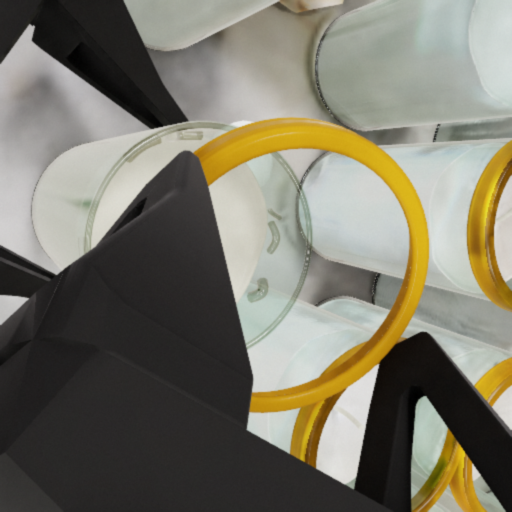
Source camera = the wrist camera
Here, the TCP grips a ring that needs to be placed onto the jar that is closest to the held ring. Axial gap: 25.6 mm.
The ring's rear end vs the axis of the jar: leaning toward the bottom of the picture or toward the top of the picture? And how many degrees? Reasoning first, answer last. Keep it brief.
Leading end at [281, 269]
10 mm back along its center line: [295, 285]
If it were straight, that would be at [302, 276]
The difference has a component of 10.8 px toward the bottom of the picture
At about 4.21 px/mm, that's 10.8 / 4.21 = 2.6 mm
Its rear end leans asin(2.6 / 10) = 15° that way, so its leading end points toward the top of the picture
=> Down, 15°
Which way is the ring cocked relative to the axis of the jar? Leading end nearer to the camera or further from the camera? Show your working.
Leading end at [281, 269]
10 mm back along its center line: [295, 285]
If it were straight, that would be at [302, 276]
The difference has a component of 2.4 px nearer to the camera
At about 3.57 px/mm, that's 2.4 / 3.57 = 0.7 mm
Its rear end leans asin(0.7 / 10) = 4° that way, so its leading end points further from the camera
=> Further
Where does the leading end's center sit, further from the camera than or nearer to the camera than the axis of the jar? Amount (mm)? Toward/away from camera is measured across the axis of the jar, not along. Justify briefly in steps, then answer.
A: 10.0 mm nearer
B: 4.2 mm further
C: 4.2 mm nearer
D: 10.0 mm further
Leading end at [281, 269], jar at [209, 246]
Gap along the axis ≈ 25.6 mm
Pushed straight on, it lands at [239, 255]
Its miss has a component of 31.6 px further from the camera
Scale that way ≈ 3.16 px/mm
Offset = 31.6 / 3.16 = 10.0 mm
=> D
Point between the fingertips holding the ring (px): [302, 267]
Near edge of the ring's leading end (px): [140, 220]
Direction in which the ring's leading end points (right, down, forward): [-0.29, -0.36, 0.89]
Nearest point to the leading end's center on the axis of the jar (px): [248, 258]
